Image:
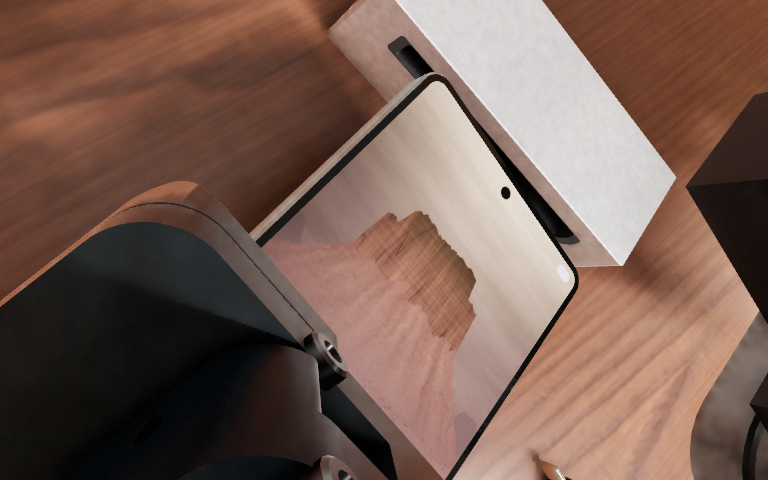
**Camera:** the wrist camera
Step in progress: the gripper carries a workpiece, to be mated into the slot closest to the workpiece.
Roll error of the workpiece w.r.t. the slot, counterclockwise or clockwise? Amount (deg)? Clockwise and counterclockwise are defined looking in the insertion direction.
clockwise, 3°
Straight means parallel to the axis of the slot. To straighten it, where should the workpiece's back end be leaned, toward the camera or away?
It should be leaned away from the camera.
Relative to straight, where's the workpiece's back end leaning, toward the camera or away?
It's leaning toward the camera.
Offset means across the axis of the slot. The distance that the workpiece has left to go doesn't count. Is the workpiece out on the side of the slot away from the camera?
No
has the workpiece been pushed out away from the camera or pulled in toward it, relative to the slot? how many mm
pulled in toward the camera, 9 mm
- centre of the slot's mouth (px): [488, 149]
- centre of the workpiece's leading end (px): [507, 181]
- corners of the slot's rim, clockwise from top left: [394, 54], [409, 43], [574, 235], [554, 237]
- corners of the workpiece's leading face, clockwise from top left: [425, 79], [444, 69], [582, 274], [560, 276]
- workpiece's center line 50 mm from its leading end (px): [404, 305]
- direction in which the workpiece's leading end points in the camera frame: [0.60, -0.66, 0.46]
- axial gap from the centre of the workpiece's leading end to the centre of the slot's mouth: 10 mm
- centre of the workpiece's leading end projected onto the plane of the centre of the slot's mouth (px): [525, 155]
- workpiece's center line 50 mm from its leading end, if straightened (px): [406, 318]
